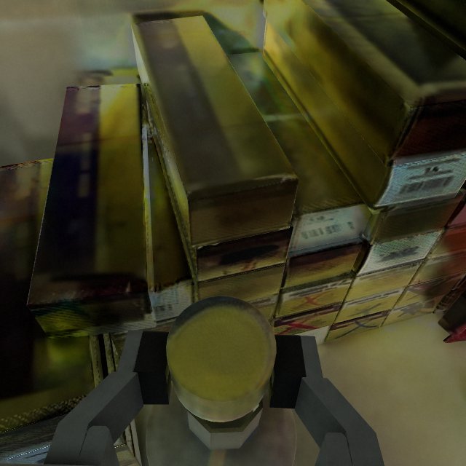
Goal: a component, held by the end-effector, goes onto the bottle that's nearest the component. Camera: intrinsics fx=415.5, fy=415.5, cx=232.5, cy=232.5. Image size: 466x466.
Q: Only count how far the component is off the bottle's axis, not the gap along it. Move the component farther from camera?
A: No
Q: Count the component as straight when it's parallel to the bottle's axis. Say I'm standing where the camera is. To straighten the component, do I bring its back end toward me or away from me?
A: Away
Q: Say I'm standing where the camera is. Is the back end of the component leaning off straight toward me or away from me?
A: Toward
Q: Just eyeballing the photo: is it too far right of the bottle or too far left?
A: It's too far left.
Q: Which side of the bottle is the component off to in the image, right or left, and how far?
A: Left, 1.9 mm
